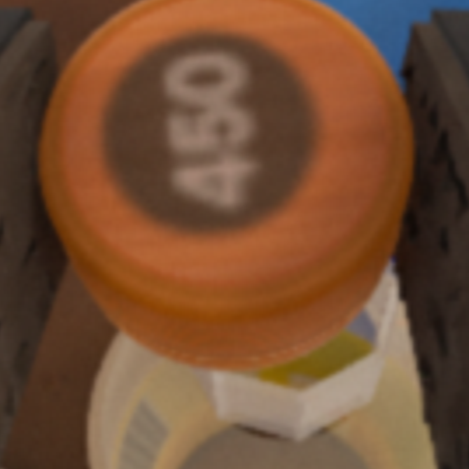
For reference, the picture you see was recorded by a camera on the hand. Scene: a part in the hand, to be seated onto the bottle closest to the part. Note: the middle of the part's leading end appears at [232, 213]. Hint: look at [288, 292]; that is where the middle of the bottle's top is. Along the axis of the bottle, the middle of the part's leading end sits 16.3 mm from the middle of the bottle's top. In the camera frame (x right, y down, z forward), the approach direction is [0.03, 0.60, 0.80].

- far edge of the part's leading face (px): [233, 72]
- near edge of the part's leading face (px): [231, 372]
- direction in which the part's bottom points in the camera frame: [0.03, 0.48, 0.88]
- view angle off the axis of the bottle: 25 degrees
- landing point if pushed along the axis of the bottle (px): [236, 283]
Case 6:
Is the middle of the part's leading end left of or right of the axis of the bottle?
left
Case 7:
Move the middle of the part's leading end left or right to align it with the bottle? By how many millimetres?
right, 6 mm
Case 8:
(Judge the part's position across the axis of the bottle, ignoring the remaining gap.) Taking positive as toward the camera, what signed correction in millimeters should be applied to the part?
+1 mm
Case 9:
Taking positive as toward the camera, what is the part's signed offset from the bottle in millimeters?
-1 mm
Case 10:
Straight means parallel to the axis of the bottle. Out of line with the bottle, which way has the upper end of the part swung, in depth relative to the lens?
Toward the lens
